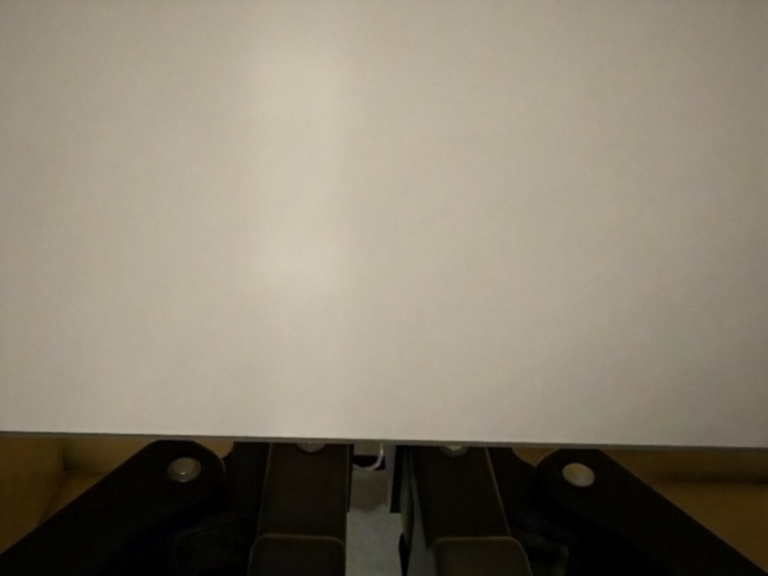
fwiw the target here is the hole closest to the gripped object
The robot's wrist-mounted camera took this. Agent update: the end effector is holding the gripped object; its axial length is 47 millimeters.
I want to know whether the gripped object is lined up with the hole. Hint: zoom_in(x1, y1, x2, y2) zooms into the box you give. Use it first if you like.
zoom_in(320, 410, 450, 540)
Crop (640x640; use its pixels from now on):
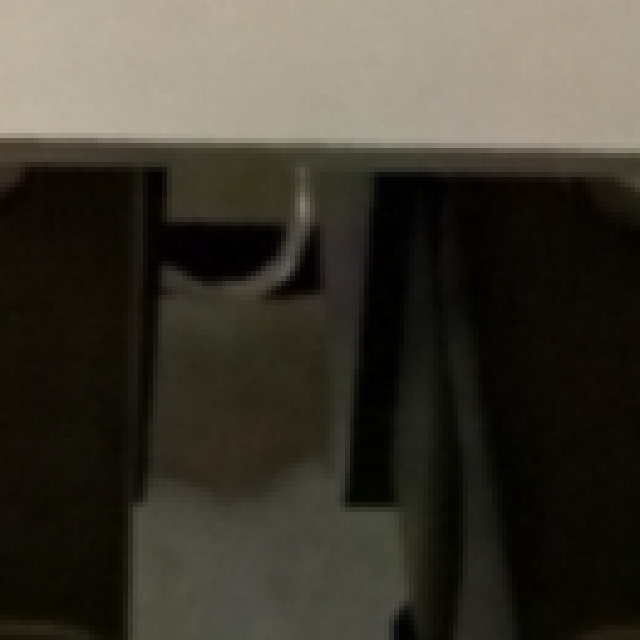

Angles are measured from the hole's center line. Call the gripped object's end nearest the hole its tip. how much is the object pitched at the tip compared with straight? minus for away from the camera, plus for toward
+8°

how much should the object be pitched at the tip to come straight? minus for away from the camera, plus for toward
-8°

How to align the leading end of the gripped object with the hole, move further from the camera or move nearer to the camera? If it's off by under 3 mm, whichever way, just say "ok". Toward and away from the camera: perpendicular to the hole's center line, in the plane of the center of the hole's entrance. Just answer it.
Further

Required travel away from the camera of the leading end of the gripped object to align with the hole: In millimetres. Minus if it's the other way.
+4.2

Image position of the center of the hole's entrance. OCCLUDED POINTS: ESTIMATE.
(198, 259)

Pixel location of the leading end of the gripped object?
(197, 303)

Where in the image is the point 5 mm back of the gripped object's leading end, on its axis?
(204, 198)

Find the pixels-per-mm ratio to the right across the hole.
22.4

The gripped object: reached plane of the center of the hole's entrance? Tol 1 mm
Yes

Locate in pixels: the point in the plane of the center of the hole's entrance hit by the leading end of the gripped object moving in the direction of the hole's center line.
(197, 314)

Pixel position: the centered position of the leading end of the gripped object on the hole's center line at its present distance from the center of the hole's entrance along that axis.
(199, 249)
